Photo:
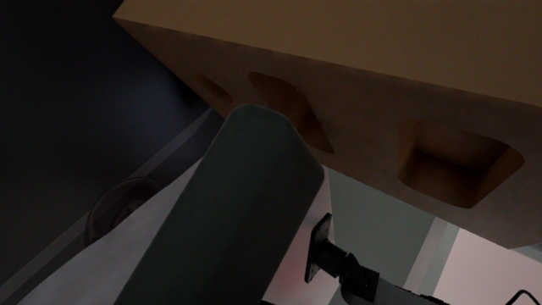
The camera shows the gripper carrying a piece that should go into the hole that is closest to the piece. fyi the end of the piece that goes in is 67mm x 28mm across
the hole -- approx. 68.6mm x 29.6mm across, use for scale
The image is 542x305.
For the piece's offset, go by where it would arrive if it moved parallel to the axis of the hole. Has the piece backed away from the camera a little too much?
No

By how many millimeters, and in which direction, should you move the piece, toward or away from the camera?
5.0 mm away from the camera

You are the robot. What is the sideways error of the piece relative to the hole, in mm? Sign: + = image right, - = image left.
+2.6 mm

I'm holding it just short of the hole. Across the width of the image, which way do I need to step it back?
To the left.

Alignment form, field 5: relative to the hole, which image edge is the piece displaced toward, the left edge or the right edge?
Right edge
